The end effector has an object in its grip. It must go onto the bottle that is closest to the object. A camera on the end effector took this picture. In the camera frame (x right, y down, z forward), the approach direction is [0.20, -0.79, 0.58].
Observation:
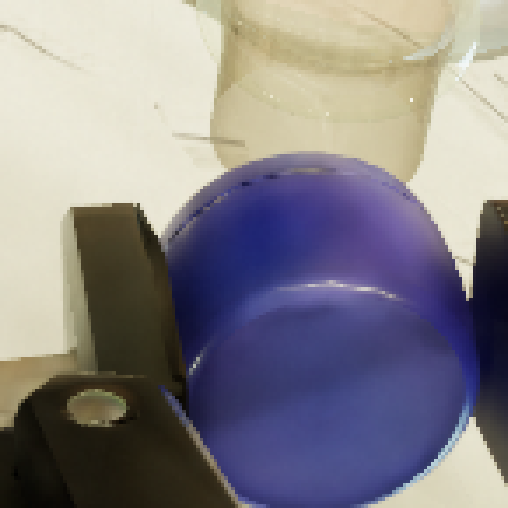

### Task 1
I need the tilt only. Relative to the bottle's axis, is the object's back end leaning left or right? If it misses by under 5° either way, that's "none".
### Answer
right

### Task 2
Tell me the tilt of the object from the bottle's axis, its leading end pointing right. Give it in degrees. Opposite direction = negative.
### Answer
-14

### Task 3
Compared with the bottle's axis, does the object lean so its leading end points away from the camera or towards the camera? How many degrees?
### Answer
away, 18°

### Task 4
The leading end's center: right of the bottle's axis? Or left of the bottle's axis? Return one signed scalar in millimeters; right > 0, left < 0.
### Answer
0
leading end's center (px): [293, 273]
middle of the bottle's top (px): [315, 140]
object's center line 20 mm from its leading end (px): [324, 397]
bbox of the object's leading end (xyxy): [147, 146, 440, 389]
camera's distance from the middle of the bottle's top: 19.6 cm
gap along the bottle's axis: 18 mm
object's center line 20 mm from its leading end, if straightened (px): [264, 436]
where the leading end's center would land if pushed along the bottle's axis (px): [317, 141]
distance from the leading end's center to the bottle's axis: 0 mm
